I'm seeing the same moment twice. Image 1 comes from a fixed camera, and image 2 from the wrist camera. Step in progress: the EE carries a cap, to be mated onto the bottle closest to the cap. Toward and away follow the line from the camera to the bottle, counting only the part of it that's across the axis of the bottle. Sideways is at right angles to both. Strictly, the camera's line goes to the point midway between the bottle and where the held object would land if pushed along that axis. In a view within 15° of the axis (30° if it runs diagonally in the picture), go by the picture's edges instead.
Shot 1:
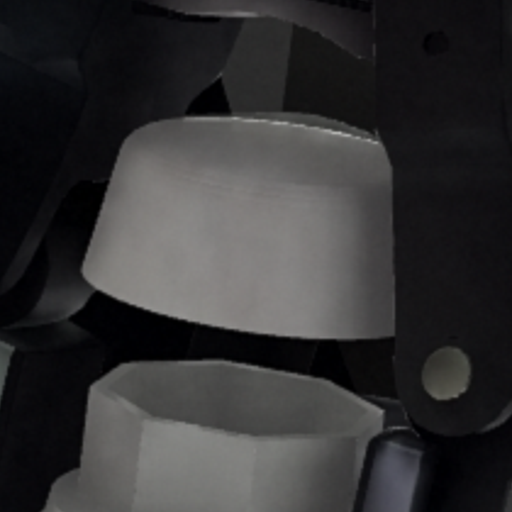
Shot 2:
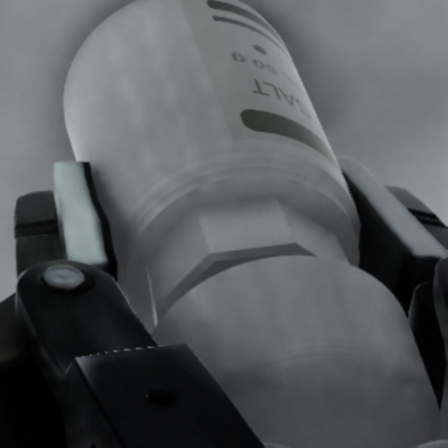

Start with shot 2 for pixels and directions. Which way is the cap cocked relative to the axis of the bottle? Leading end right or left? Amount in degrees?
2° left

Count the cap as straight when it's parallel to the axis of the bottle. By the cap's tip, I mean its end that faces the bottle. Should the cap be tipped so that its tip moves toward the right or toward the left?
Its tip should move toward the right.

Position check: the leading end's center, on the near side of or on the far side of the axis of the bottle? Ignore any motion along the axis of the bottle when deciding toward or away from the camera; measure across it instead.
Near side

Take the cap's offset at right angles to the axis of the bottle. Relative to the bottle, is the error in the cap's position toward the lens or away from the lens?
Toward the lens
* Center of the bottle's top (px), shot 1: [238, 399]
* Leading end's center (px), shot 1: [256, 292]
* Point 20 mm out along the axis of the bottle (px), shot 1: [264, 194]
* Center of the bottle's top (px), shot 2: [258, 326]
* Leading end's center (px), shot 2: [274, 366]
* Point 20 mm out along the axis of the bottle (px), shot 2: [298, 444]
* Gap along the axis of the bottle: 10 mm
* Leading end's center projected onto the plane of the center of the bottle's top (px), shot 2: [255, 312]
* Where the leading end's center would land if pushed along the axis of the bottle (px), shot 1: [243, 393]

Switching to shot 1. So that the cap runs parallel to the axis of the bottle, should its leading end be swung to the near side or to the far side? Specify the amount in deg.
0°
